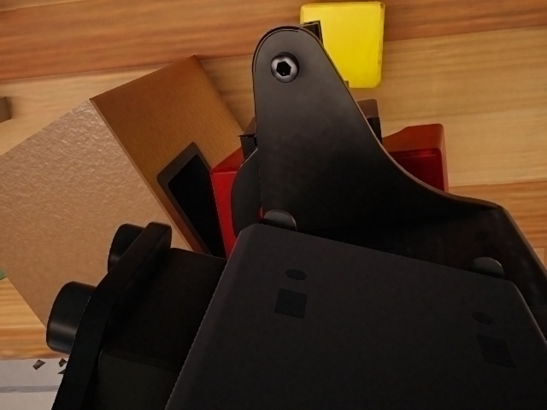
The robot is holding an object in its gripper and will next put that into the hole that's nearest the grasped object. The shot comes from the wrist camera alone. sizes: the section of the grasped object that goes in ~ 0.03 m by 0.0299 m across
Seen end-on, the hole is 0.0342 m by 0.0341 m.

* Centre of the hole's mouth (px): (213, 214)
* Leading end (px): (235, 203)
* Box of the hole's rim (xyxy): [166, 152, 251, 285]
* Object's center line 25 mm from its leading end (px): (316, 197)
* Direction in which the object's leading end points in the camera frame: [-0.95, 0.06, 0.31]
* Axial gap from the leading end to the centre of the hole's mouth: 8.1 mm
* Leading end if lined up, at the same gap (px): (235, 202)
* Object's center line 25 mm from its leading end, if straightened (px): (307, 164)
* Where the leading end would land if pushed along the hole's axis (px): (213, 215)
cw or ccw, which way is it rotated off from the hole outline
cw
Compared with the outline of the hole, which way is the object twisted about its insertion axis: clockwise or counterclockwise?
It's twisted clockwise.
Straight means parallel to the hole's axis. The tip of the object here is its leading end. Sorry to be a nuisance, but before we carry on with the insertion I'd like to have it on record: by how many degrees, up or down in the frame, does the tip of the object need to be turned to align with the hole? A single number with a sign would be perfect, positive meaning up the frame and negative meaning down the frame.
-23°
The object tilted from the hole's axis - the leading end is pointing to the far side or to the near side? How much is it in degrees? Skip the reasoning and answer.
5° to the far side
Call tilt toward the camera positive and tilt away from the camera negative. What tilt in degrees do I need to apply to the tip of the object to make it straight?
+5°
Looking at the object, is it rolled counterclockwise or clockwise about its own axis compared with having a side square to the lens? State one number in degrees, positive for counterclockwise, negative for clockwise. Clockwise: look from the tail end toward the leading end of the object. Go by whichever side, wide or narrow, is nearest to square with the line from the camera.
18
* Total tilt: 23°
